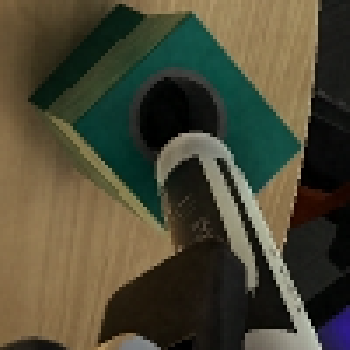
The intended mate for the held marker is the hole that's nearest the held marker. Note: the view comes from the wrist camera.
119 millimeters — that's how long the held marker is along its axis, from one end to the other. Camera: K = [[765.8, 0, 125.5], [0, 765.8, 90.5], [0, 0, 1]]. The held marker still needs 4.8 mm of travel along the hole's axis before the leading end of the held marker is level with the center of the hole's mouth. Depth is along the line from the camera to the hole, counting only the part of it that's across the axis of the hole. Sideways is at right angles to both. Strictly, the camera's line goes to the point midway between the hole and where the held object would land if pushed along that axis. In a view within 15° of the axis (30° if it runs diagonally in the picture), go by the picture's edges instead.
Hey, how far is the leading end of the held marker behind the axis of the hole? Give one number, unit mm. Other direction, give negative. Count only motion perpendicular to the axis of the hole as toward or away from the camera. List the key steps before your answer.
Leading end at (196, 168), hole at (180, 118)
Gap along the axis ≈ 4.8 mm
Pushed straight in, it lands at (189, 165)
Its miss has a component of 24.6 px away from the viewer
Scale that way ≈ 3.98 px/mm
Offset = 24.6 / 3.98 = 6.2 mm
Answer: 6.2
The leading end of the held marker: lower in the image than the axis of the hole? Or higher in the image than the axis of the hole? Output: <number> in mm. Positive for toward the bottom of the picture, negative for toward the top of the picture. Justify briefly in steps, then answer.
Leading end at (196, 168), hole at (180, 118)
Gap along the axis ≈ 4.8 mm
Pushed straight in, it lands at (189, 165)
Its miss has a component of 40.8 px toward the bottom of the picture
Scale that way ≈ 4.25 px/mm
Offset = 40.8 / 4.25 = 9.6 mm
Answer: 9.6
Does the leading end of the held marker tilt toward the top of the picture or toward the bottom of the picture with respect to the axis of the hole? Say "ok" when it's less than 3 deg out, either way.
Up
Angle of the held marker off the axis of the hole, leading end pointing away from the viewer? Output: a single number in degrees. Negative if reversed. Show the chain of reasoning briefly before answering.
Leading end at (196, 168)
50 mm back along its center line: (230, 271)
If it were straight, that would be at (302, 216)
The difference has a component of 41.8 px toward the viewer
At about 5.35 px/mm, that's 41.8 / 5.35 = 7.8 mm
Its tail end leans asin(7.8 / 50) = 9° that way, so its leading end points away from the viewer
Answer: 9
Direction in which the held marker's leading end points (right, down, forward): [-0.03, -0.25, 0.97]
